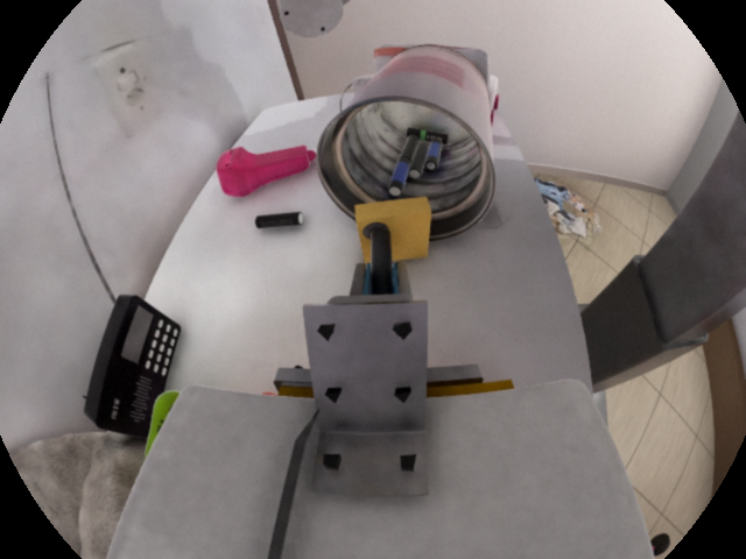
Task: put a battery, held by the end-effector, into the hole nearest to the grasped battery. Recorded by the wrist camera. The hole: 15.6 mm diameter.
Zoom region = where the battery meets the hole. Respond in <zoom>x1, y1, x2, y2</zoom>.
<zoom>320, 210, 440, 330</zoom>
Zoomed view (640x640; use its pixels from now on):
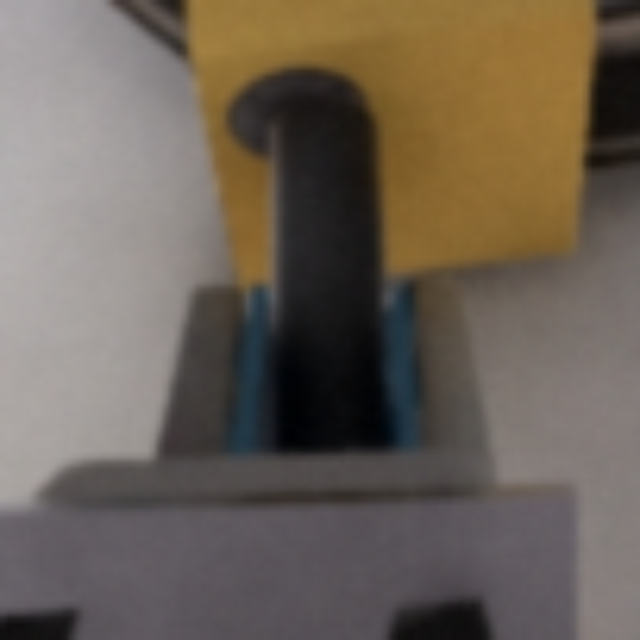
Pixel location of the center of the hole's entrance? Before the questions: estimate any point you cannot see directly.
(298, 116)
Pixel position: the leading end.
(325, 118)
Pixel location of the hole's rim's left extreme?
(238, 124)
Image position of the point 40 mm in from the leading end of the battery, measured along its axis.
(331, 394)
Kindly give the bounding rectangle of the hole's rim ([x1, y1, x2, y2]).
[238, 75, 357, 154]
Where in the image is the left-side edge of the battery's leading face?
(273, 121)
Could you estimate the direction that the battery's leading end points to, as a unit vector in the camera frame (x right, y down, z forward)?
[-0.01, -0.91, 0.42]
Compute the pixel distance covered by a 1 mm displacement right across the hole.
7.6
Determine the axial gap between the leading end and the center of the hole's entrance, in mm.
0.6 mm
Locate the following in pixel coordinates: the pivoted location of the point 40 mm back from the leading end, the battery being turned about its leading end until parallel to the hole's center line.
(359, 373)
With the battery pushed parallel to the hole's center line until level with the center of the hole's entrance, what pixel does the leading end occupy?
(324, 115)
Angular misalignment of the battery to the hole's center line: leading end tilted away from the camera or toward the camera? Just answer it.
Toward
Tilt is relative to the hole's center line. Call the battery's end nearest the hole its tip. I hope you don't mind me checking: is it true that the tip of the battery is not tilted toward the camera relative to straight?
No
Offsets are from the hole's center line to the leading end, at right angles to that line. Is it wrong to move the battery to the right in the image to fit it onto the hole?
Yes
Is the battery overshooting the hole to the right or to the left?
right
